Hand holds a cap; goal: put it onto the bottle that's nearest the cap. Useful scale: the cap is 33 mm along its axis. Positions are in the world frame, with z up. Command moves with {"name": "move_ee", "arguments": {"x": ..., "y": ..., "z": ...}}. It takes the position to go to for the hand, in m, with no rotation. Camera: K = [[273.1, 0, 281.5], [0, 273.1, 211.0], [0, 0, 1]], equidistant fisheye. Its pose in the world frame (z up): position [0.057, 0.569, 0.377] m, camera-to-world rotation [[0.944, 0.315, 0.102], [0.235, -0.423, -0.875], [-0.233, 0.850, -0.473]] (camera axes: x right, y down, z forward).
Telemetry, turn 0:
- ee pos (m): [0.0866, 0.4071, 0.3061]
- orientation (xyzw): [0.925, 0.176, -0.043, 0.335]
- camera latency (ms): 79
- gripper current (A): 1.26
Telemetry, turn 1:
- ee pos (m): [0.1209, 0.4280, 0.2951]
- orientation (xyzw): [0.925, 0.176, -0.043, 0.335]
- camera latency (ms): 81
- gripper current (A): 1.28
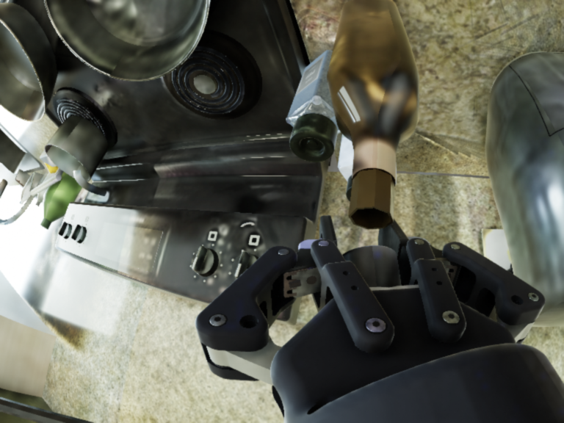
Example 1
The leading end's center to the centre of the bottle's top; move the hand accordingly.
{"name": "move_ee", "arguments": {"x": 0.1209, "y": 0.4281, "z": 0.2720}}

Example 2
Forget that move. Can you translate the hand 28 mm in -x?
{"name": "move_ee", "arguments": {"x": 0.0929, "y": 0.4280, "z": 0.2951}}
